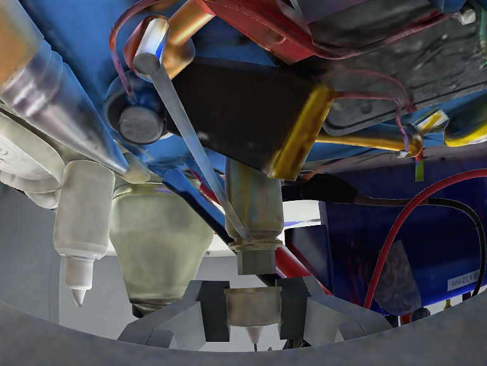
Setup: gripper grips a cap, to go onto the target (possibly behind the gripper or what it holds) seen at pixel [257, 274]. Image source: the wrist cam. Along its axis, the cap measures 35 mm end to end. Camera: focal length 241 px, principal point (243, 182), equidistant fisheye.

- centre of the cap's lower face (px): (252, 288)
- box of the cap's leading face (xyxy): [223, 286, 281, 289]
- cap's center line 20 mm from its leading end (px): (255, 344)
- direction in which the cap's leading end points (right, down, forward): [-0.04, -0.90, 0.44]
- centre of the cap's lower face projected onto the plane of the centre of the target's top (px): (252, 274)
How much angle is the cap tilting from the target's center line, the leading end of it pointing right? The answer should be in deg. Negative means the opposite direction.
0
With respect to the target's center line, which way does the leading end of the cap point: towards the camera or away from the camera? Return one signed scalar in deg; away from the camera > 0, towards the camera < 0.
4
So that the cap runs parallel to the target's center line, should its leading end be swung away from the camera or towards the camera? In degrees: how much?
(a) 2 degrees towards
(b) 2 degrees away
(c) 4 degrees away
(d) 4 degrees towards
d
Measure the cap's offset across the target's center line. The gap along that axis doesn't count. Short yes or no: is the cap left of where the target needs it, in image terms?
Yes
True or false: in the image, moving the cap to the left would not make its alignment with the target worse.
False
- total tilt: 4 degrees
